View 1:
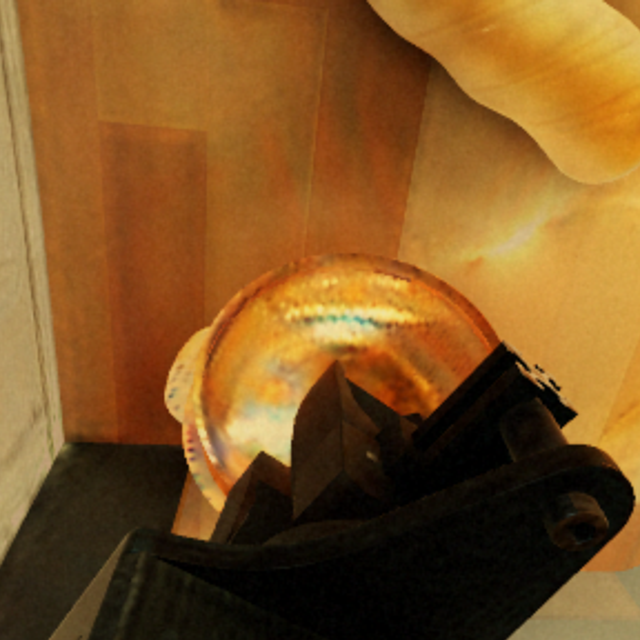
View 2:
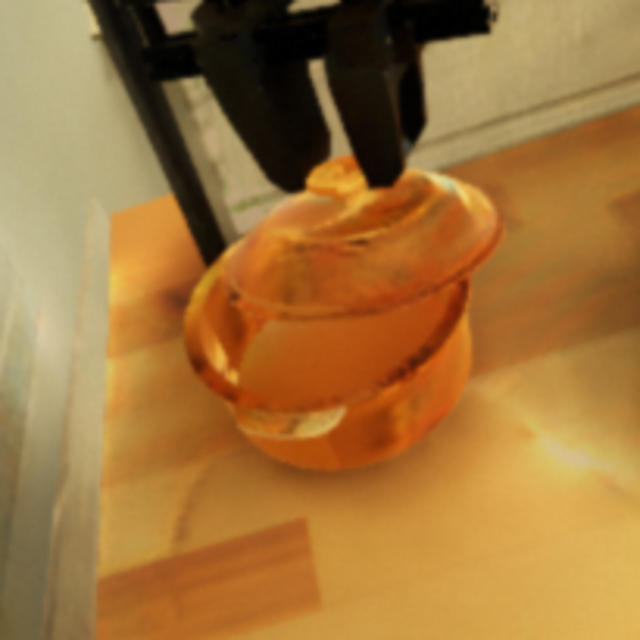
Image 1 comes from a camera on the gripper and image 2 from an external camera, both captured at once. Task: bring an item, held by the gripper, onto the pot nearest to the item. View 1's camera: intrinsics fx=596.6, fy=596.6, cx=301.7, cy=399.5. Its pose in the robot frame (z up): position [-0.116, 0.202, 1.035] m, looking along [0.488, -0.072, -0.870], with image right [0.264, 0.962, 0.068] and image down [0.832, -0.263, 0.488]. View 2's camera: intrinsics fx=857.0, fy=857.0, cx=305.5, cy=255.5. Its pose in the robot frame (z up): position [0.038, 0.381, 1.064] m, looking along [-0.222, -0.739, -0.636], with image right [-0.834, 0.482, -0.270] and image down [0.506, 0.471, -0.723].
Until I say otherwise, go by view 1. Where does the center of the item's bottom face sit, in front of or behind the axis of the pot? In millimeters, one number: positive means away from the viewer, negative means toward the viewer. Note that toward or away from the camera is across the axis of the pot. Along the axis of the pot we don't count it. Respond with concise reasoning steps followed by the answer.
View 1: leading end at x=347, y=414, pot at x=337, y=436
View 2: leading end at x=360, y=244, pot at x=322, y=293
Let g be the gap along the axis, d the offset away from view 1's camera, and s the offset to the right in view 1
s ≈ 4.4 mm
In view 1 it looks -5.2 mm out along the axis: 0.55 g + 0.83 d - 0.02 s = -5.2
In view 2 it looks 9.7 mm out along the axis: 0.74 g - 0.17 d - 0.65 s = 9.7
Solving: g = 13.5 mm, d = -15.1 mm
=> -15.1
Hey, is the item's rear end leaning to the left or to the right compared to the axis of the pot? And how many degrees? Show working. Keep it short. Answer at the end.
Leading end at x=347, y=414
10 mm back along its center line: x=343, y=432
If it were straight, that would be at x=353, y=434
The difference has a component of 8.6 px to the left
At about 4.05 px/mm, that's 8.6 / 4.05 = 2.1 mm
Its rear end leans asin(2.1 / 10) = 12° that way, so its leading end points to the right
=> left, 12°
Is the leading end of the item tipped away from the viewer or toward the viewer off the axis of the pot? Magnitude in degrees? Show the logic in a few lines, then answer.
Leading end at x=347, y=414
10 mm back along its center line: x=343, y=432
If it were straight, that would be at x=353, y=434
The difference has a component of 4.0 px toward the viewer
At about 3.38 px/mm, that's 4.0 / 3.38 = 1.2 mm
Its rear end leans asin(1.2 / 10) = 7° that way, so its leading end points away from the viewer
=> away, 7°
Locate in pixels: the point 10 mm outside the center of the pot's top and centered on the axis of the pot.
x=341, y=456
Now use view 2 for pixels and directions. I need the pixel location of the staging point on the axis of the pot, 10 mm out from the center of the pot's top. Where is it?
x=313, y=270
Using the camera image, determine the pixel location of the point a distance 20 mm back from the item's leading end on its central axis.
x=344, y=183
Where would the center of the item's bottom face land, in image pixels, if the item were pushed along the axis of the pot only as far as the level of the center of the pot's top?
x=371, y=276
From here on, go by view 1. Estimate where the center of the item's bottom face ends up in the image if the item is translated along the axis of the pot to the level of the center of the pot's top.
x=341, y=390
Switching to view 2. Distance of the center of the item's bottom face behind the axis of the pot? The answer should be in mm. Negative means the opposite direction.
0.3
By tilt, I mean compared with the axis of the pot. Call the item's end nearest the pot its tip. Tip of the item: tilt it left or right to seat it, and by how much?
Right by 3°
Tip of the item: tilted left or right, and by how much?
Left by 3°
